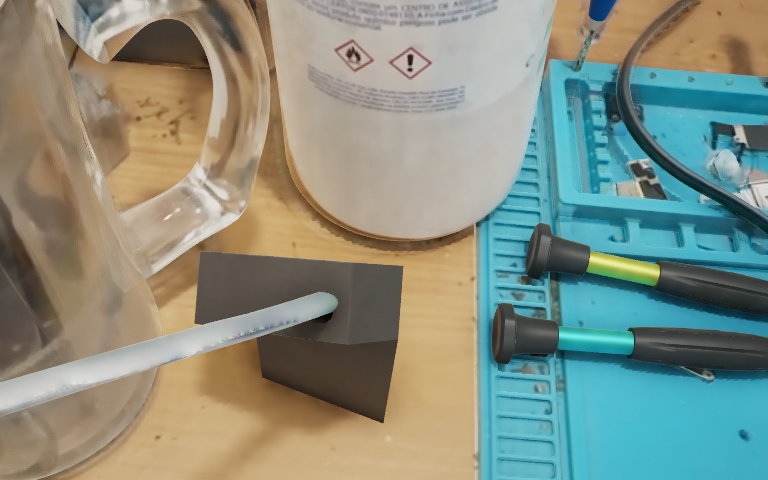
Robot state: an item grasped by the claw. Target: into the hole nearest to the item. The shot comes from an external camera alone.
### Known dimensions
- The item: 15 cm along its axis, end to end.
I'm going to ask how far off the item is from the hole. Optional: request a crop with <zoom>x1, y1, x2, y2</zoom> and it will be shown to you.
<zoom>200, 180, 380, 360</zoom>
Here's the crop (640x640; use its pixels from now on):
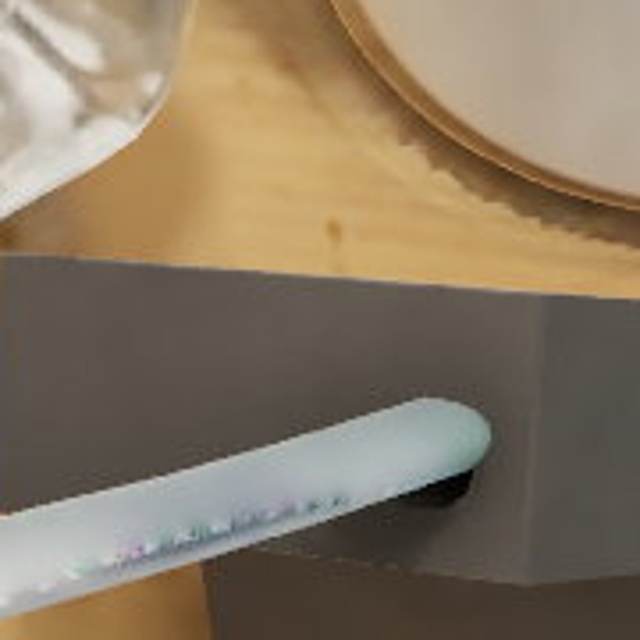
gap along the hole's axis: 1.6 mm
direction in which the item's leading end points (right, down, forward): [0.42, -0.09, 0.91]
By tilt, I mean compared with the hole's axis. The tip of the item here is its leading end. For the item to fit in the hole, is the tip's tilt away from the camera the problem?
Yes
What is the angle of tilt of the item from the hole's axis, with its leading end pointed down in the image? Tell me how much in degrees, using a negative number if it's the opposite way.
-9
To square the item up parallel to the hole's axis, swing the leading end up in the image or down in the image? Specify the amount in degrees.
9° down
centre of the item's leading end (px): [459, 429]
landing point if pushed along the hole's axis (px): [473, 429]
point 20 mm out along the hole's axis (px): [216, 467]
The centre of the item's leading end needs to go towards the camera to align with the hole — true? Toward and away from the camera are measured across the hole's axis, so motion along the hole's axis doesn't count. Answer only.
no
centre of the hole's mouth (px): [418, 461]
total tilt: 9°
